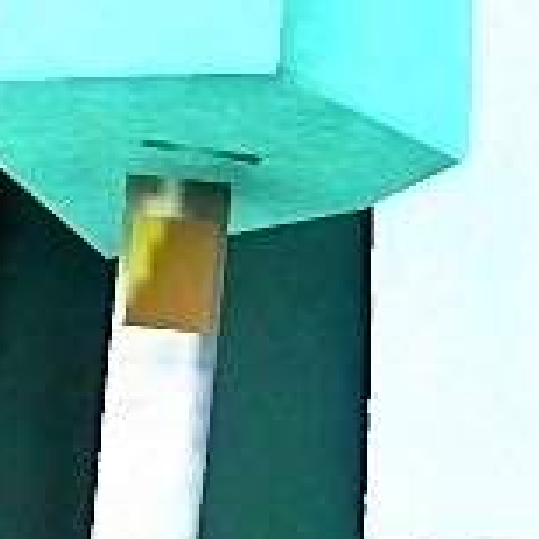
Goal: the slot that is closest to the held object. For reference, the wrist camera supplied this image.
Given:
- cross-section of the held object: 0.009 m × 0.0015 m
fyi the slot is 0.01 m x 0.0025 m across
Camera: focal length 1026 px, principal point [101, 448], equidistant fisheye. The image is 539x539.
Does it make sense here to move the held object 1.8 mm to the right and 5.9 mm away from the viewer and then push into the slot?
No. That move goes the wrong way. Swing the held object's rear end 4.9° toward the viewer, pivoting on its leading end. Twist it 6.5° clockwise, as seen from its rear end. Shift the held object 1.8 mm to the right and 5.9 mm toward the viewer. Then slide it straight in.
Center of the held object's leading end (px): [179, 179]
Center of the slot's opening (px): [204, 151]
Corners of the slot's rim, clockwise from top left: [145, 137], [268, 157], [260, 164], [140, 145]
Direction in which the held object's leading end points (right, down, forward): [0.09, -0.99, -0.12]
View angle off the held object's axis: 81.4°
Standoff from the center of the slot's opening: 1.1 mm
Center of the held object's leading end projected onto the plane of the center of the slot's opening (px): [180, 166]
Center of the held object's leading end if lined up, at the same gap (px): [202, 164]
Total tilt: 5.0°
